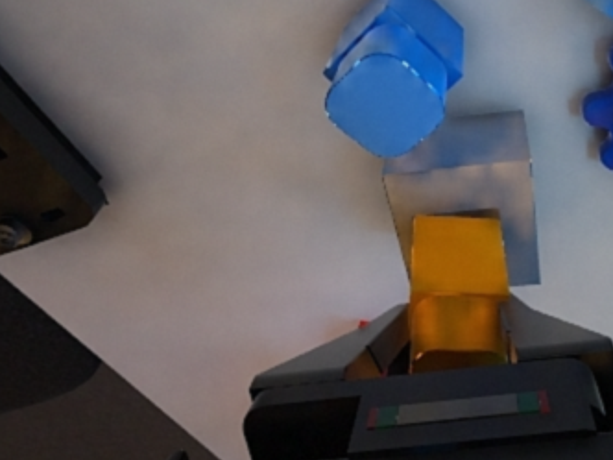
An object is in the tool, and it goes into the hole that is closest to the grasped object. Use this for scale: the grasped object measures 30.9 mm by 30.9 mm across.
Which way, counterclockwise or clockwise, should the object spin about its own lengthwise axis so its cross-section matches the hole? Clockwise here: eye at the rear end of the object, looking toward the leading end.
counterclockwise
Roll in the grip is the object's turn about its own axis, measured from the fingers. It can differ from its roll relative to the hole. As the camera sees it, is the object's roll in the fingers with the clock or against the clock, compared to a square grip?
with the clock
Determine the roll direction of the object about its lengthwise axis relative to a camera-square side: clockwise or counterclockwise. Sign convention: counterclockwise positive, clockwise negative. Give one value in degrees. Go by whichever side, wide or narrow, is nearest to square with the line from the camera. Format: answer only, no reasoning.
-6
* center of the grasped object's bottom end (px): (454, 249)
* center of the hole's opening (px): (460, 244)
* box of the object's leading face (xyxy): [411, 214, 500, 281]
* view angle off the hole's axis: 43 degrees
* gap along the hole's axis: 2.4 mm
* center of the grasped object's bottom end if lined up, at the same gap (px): (460, 248)
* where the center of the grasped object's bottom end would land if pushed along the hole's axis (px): (454, 244)
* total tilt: 3 degrees
